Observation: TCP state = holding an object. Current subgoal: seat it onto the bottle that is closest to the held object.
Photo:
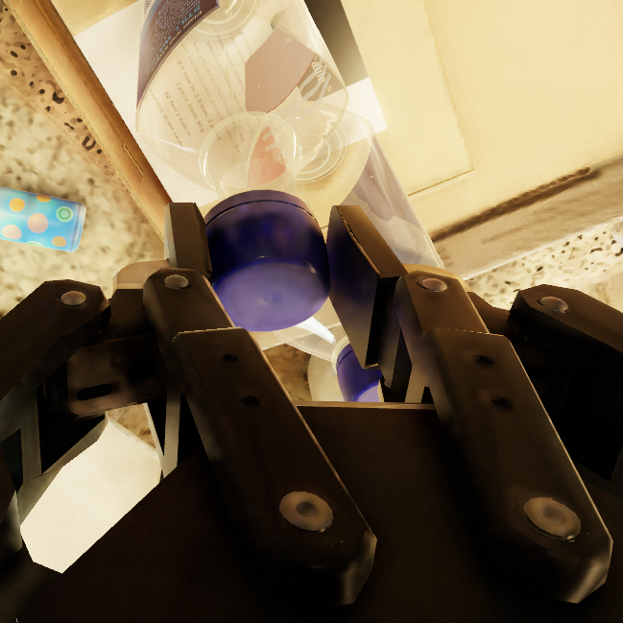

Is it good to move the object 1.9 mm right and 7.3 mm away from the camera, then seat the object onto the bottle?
Not yet. Swing the object's tail end 9° towards the camera, pivoting on its leading end. Then make that move, and slide it straight on.
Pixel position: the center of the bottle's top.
[256, 192]
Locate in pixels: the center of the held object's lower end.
[256, 230]
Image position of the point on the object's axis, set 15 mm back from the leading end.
[264, 276]
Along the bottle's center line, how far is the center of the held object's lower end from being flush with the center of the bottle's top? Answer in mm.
27.1 mm
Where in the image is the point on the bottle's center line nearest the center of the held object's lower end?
[268, 251]
